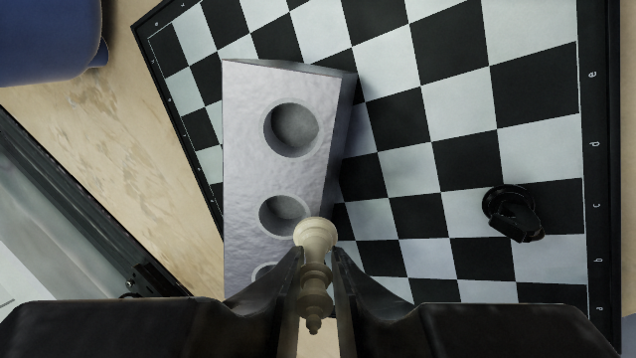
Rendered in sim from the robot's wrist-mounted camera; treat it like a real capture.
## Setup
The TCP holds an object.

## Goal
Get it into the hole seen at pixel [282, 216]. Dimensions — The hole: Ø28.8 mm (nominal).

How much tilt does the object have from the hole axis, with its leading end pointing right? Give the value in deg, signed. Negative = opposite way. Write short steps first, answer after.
Leading end at (315, 234)
50 mm back along its center line: (313, 307)
If it were straight, that would be at (310, 305)
The difference has a component of 4.0 px right
At about 2.35 px/mm, that's 4.0 / 2.35 = 1.7 mm
Its rear end leans asin(1.7 / 50) = 2° that way, so its leading end points left
Answer: -2
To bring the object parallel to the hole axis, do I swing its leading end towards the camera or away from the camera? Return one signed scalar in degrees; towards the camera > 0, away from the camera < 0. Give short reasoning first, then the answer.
If it were straight, the object would be seen about 37° from end-on
It's seen about 38° from end-on
Its rear end leans 38 - 37 = 1° away from the camera, so its leading end points towards the camera
Answer: -1
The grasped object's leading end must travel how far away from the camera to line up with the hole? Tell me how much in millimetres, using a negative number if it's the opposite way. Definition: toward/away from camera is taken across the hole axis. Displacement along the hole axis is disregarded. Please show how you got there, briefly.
Leading end at (315, 234), hole at (282, 216)
Gap along the axis ≈ 3.9 mm
Pushed straight in, it lands at (315, 230)
Its miss has a component of 8.0 px away from the camera
Scale that way ≈ 1.39 px/mm
Offset = 8.0 / 1.39 = 5.8 mm
Answer: -5.8
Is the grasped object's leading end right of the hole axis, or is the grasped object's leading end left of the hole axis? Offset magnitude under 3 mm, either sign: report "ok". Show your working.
Leading end at (315, 234), hole at (282, 216)
Gap along the axis ≈ 3.9 mm
Pushed straight in, it lands at (315, 230)
Its miss has a component of 35.1 px right
Scale that way ≈ 1.67 px/mm
Offset = 35.1 / 1.67 = 21.0 mm
Answer: right
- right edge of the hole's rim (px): (306, 220)
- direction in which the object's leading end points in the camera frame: [0.01, -0.44, 0.90]
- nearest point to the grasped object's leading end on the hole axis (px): (281, 220)
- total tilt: 2°
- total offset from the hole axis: 21.8 mm
